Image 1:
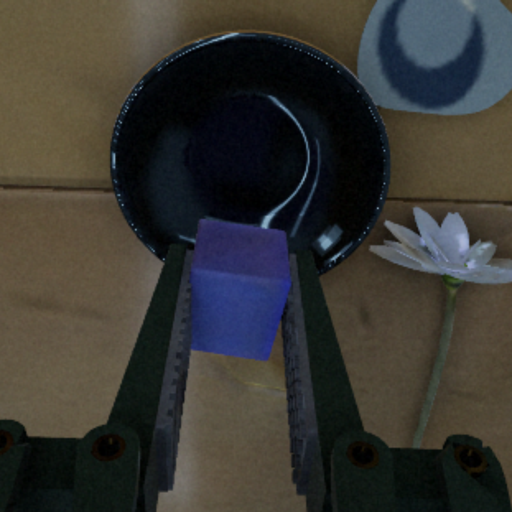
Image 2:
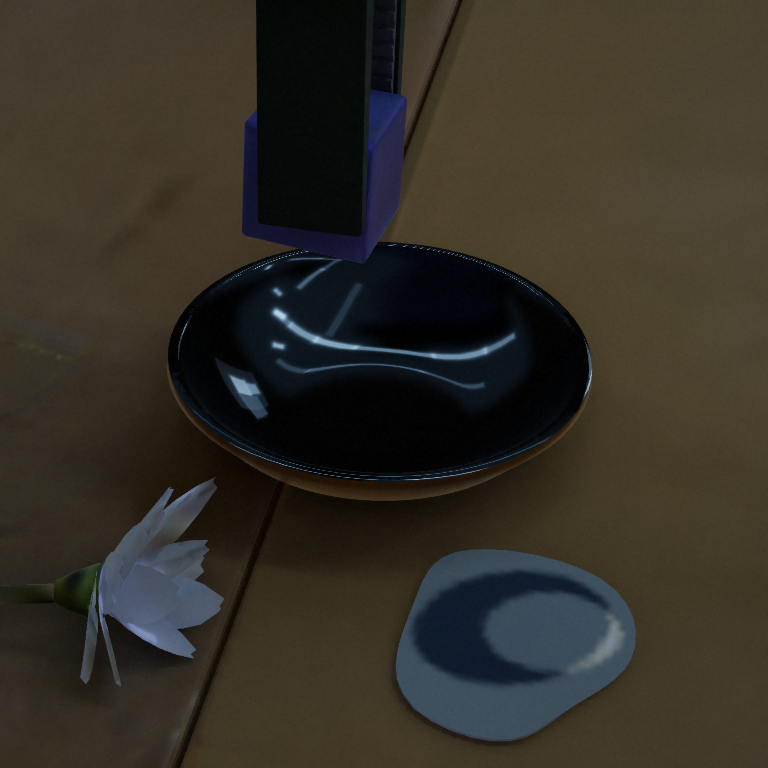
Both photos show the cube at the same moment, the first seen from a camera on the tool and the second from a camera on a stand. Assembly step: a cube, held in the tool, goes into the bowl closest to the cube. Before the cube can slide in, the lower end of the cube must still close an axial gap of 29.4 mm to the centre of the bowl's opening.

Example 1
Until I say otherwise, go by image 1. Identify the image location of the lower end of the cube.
(234, 261)
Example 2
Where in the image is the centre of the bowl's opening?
(251, 180)
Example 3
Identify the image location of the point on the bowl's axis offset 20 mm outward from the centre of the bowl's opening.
(252, 205)
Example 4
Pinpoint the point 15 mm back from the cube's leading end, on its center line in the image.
(233, 287)
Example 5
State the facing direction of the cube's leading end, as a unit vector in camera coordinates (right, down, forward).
[-0.01, -0.54, 0.84]
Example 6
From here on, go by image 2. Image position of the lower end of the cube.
(323, 222)
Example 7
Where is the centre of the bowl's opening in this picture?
(380, 350)
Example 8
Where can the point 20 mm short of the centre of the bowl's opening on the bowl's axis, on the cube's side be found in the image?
(385, 279)
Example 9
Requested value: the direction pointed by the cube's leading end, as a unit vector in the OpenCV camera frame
[-0.05, 0.82, 0.56]
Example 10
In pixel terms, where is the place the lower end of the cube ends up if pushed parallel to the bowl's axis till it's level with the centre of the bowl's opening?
(319, 328)
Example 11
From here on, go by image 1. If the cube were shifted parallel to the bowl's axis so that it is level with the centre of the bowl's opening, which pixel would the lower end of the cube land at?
(235, 219)
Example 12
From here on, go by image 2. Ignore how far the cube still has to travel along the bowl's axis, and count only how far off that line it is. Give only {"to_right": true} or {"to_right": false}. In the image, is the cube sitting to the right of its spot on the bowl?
{"to_right": false}
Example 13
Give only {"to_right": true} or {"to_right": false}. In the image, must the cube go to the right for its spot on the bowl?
{"to_right": true}
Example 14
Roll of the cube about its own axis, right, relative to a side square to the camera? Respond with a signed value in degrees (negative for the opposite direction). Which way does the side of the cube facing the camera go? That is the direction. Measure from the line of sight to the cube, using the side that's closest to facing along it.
-20
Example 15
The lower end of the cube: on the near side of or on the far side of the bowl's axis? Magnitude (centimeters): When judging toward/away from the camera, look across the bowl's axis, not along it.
0.80 cm to the far side
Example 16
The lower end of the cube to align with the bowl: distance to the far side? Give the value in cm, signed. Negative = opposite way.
-0.80
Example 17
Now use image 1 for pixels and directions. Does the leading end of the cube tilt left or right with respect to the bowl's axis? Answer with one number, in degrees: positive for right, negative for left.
1
